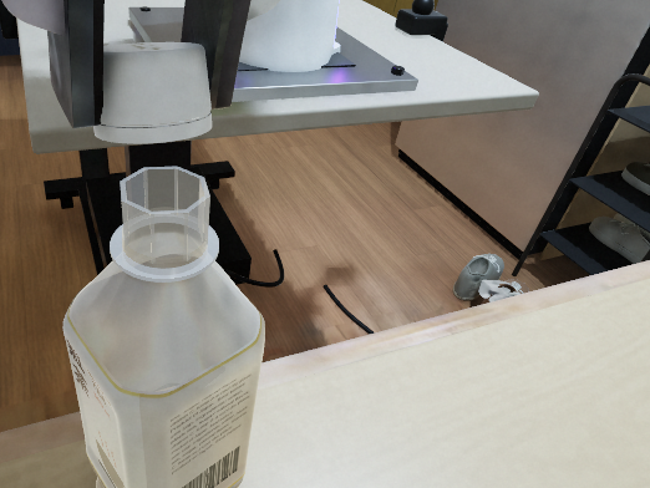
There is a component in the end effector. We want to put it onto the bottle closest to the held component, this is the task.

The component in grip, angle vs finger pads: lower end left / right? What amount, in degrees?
0°
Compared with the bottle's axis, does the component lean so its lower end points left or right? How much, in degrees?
5° right
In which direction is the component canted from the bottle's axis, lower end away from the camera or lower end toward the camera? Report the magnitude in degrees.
13° toward
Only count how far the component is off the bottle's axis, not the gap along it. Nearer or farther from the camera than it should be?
farther
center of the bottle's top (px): (165, 188)
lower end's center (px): (154, 129)
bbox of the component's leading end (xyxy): [94, 116, 211, 145]
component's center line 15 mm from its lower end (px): (148, 71)
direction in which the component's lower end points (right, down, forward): [0.02, 0.90, 0.43]
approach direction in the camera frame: [-0.10, 0.79, 0.61]
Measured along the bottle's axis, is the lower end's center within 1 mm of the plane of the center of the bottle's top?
no
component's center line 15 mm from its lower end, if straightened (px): (153, 75)
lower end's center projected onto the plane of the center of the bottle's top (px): (155, 178)
